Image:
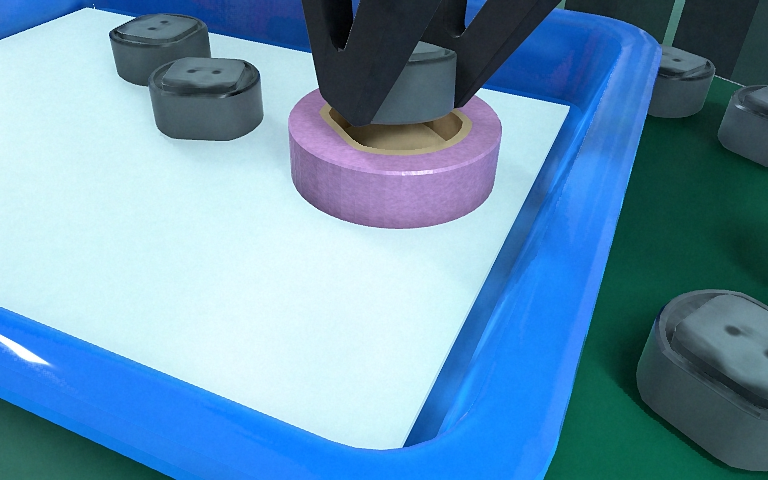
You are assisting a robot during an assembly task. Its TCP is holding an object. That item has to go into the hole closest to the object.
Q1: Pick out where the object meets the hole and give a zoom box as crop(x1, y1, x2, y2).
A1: crop(260, 0, 510, 250)
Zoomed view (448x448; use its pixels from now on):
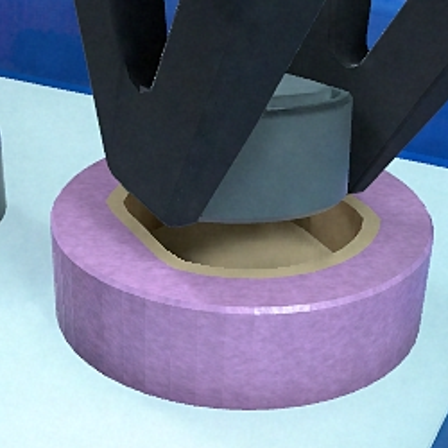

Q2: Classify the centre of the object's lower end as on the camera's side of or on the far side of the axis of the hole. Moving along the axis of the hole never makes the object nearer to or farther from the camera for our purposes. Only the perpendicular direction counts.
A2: Camera's side

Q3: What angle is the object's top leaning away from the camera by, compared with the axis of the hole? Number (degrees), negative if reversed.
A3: +11

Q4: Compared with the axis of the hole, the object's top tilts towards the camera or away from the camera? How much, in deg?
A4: Away, 11°

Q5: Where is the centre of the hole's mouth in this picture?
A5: [242, 210]

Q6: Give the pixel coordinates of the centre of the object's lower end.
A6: [233, 196]

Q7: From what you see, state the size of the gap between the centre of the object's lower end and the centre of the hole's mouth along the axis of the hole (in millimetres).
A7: 3.8 mm

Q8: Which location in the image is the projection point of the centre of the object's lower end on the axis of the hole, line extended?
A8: [243, 182]

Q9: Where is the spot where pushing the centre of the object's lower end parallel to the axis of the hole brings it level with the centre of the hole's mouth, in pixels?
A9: [232, 224]
